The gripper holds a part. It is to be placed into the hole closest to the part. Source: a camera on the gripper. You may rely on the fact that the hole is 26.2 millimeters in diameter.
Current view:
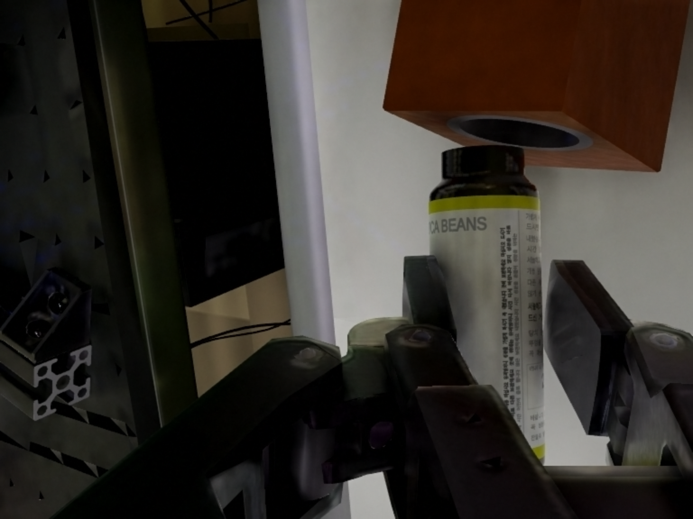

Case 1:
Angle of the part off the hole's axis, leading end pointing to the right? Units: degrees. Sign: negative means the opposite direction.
-11

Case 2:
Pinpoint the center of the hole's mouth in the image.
(518, 134)

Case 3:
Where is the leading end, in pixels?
(482, 152)

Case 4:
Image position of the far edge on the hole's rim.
(515, 145)

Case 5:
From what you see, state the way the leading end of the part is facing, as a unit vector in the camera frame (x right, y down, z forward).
[-0.02, -1.00, 0.03]

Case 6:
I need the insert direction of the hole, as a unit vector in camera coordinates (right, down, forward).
[0.17, -0.98, 0.01]

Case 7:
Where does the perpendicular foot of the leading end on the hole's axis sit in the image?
(514, 157)

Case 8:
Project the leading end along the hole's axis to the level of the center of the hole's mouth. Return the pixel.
(486, 129)
